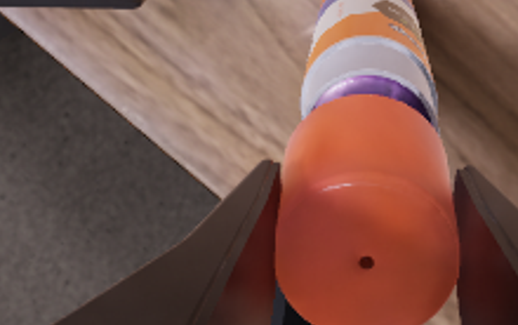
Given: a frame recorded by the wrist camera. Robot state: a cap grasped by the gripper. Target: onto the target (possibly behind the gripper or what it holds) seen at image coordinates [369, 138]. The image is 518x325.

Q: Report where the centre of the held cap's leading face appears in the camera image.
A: [365, 170]

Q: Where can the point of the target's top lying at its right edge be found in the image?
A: [440, 138]

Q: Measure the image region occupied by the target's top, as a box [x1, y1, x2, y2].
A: [299, 69, 440, 207]

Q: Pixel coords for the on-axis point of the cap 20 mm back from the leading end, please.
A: [366, 242]

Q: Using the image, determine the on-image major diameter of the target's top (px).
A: 141 px

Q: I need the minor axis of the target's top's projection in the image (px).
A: 136 px

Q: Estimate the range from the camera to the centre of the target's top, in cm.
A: 16.7 cm

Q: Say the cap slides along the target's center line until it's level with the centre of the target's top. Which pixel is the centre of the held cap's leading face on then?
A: [364, 149]

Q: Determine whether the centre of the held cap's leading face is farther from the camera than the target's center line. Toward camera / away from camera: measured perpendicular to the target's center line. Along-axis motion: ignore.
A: Yes

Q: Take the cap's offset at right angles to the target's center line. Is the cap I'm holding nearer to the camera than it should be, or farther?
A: It's farther than it should be.

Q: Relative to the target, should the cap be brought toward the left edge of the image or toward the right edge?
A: It should be brought toward the right edge.

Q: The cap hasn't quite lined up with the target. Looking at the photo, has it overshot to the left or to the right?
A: It has overshot to the left.

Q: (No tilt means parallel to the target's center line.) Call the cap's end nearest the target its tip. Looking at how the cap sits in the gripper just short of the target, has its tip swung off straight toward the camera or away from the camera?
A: Its tip has swung 8° toward the camera.

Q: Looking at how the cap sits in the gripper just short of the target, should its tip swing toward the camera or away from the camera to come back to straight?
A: Its tip should swing 8° away from the camera.
